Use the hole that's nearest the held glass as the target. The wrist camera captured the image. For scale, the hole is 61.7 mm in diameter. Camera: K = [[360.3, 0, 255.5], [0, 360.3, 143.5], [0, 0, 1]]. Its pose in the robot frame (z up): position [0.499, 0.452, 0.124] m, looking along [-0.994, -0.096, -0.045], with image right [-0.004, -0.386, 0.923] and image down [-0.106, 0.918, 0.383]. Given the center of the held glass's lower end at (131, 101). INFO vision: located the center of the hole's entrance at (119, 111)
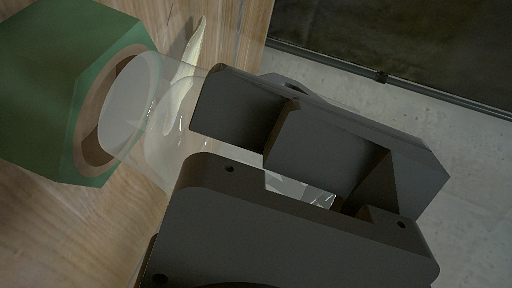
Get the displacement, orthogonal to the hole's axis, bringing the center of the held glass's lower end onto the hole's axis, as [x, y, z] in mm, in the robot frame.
[-0.5, 7.4, 0.0]
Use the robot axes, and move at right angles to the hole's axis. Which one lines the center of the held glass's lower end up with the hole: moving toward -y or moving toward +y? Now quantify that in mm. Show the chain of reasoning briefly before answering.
Move toward the bottom of the picture ≈ 7.5 mm, along [-0.05, 1.00, 0.00]
Move away from the viewer ≈ 0.1 mm, along [-1.00, -0.05, 0.00]
y: 7.5 × 1.0 + 0.1 × -0.05 = 7.5 mm
Answer: +y, 7.5 mm
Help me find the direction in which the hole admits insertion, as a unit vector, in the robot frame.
[0.00, 0.00, -1.00]
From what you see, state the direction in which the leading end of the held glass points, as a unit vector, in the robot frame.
[0.00, -0.06, -1.00]
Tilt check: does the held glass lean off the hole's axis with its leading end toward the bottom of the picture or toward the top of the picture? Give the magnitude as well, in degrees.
Up, 3°
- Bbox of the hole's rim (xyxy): [81, 55, 150, 166]
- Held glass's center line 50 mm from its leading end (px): (217, 142)
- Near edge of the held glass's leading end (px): (107, 89)
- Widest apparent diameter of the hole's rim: 120 px
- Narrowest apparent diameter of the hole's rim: 52 px
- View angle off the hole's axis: 67°
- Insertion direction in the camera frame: [-0.92, -0.38, 0.04]
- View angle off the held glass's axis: 67°
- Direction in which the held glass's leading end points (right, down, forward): [-0.90, -0.43, 0.05]
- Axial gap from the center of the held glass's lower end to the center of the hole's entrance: 3.2 mm
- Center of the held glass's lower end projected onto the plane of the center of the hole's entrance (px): (125, 98)
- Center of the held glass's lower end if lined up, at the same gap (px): (125, 114)
